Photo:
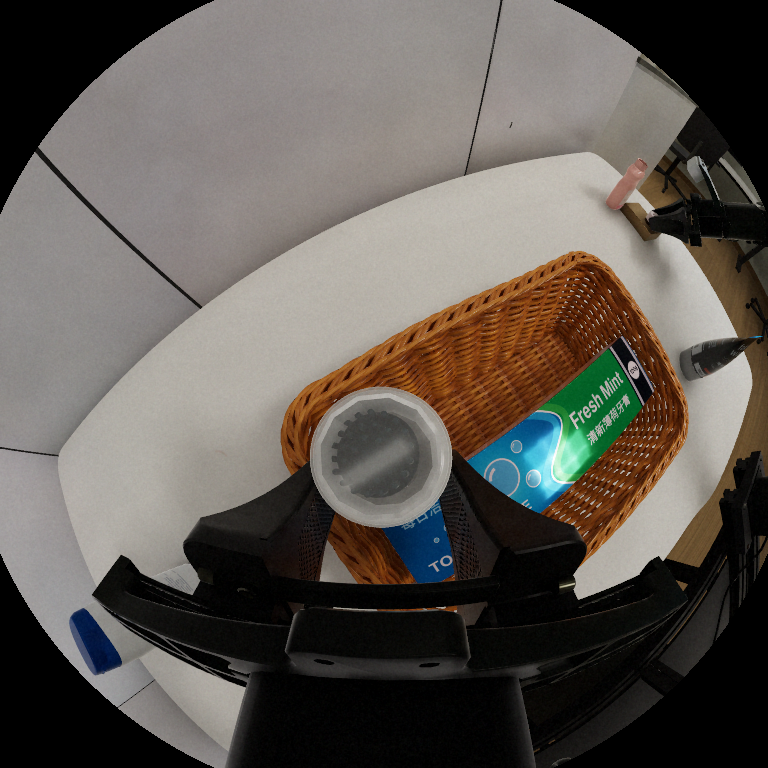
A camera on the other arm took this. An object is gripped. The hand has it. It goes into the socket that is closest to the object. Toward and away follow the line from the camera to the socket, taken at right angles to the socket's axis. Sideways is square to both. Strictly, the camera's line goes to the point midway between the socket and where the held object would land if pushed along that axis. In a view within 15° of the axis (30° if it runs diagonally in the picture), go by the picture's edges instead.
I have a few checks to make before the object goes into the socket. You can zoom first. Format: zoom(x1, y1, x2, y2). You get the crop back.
zoom(590, 170, 690, 270)
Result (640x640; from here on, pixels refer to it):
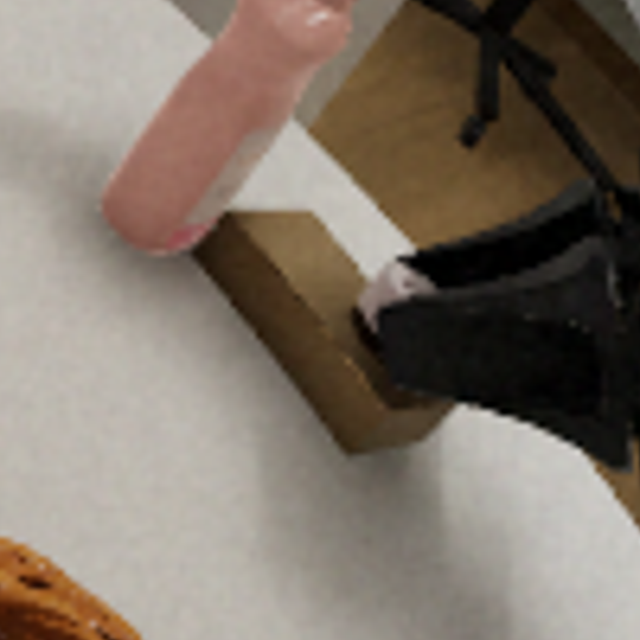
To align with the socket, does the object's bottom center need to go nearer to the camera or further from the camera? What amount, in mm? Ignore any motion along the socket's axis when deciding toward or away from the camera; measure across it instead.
Unclear from this view: somewhere between 3 mm nearer and 19 mm further. I'd look again from closer, or from another side.
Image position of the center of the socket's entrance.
[384, 345]
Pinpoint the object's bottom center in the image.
[393, 331]
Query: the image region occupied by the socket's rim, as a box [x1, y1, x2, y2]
[348, 306, 420, 385]
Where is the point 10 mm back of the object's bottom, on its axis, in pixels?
[412, 308]
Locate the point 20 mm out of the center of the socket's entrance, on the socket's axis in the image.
[424, 301]
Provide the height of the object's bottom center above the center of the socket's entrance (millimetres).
10 mm
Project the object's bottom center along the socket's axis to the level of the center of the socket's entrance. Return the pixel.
[373, 352]
